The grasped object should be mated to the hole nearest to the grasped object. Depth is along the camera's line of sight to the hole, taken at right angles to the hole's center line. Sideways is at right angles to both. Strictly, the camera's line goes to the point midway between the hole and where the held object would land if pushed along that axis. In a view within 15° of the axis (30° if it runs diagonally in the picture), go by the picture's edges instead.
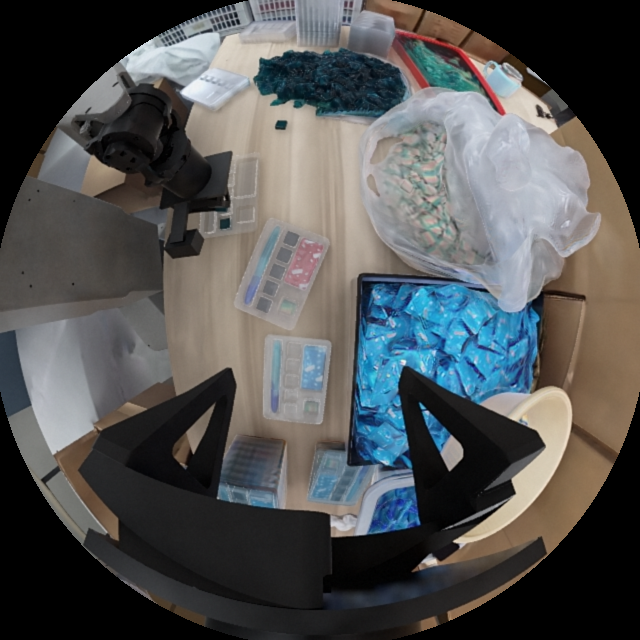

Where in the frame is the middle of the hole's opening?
[224, 207]
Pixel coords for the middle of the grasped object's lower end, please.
[223, 207]
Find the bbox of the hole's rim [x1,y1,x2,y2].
[218, 200, 231, 214]
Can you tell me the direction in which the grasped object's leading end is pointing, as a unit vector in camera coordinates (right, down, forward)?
[-0.01, -0.17, 0.98]
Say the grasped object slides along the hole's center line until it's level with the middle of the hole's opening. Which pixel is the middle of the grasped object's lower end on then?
[223, 207]
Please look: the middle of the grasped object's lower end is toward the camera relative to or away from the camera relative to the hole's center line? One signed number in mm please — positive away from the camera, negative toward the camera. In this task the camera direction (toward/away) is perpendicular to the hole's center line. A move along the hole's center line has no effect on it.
1.9
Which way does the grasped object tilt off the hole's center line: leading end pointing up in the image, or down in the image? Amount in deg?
Can't tell exactly from this view: probably between 6° up and 32° down. I'd look again from closer, or from another side.
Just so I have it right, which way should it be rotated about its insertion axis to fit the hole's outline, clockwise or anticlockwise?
Anticlockwise
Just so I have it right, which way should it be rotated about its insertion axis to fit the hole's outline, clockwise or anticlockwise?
Anticlockwise
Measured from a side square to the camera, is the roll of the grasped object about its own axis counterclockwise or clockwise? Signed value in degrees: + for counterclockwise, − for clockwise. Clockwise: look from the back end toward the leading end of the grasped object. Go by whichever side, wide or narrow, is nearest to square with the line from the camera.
30
